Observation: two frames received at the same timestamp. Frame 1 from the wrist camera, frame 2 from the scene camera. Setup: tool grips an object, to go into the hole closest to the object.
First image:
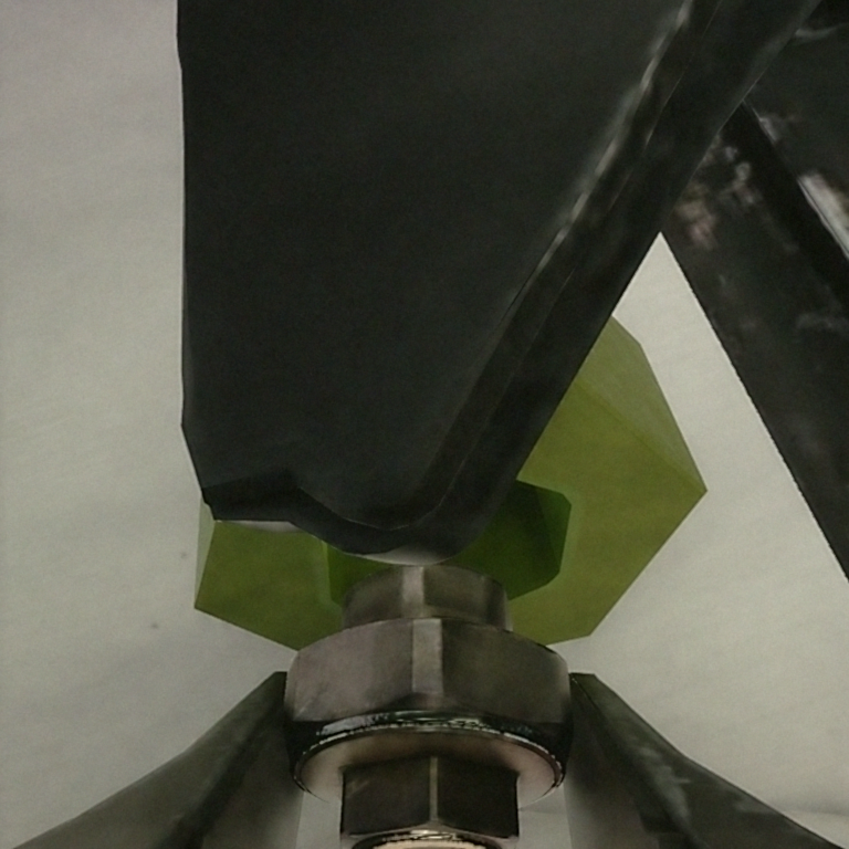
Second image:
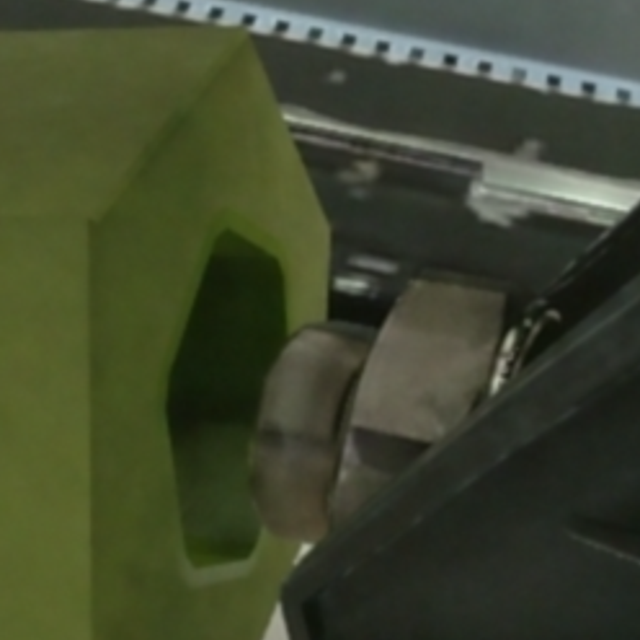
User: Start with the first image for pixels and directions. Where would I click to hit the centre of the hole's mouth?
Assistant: (446, 553)

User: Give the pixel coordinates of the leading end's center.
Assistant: (428, 599)

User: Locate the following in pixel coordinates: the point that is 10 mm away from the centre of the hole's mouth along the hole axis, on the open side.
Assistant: (455, 603)

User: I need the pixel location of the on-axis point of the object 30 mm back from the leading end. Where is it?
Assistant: (427, 790)

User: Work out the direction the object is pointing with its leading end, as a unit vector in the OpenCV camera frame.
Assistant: [0.01, -0.76, 0.65]

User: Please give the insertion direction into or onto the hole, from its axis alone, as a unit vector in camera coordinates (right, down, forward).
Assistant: [-0.13, -0.71, 0.69]

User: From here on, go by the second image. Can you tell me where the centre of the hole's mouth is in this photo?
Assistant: (238, 405)

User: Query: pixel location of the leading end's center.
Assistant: (293, 425)

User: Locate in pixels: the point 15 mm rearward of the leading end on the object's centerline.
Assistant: (407, 451)

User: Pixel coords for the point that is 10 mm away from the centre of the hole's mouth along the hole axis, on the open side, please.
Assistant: (312, 412)

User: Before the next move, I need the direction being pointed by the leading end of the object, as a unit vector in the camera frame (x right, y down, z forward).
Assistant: [-0.89, -0.25, 0.39]

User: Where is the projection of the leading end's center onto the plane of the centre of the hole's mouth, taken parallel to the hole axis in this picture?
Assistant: (226, 418)

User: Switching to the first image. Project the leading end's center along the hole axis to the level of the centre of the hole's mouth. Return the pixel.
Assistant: (421, 555)

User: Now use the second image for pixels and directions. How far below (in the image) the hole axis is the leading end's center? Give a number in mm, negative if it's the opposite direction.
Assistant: 1.7

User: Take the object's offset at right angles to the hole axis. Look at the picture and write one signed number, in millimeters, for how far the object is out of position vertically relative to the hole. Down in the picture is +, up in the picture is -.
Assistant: +1.7 mm

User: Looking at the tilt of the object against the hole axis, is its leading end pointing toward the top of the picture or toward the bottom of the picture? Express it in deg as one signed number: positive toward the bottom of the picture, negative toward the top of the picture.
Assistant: -7

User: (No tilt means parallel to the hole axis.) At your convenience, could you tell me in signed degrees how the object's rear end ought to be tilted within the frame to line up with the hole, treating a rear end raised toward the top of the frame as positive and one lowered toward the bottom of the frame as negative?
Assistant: +7°

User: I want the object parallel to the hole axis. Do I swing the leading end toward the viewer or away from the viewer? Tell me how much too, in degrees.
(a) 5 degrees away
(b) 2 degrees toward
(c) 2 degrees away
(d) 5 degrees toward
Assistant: d

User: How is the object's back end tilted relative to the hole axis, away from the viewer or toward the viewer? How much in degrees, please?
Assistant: Toward, 5 degrees

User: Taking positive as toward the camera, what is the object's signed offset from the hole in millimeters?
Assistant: +4.0 mm

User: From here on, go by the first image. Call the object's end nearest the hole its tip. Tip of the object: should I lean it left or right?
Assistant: Left.

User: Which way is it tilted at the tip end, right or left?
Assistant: right
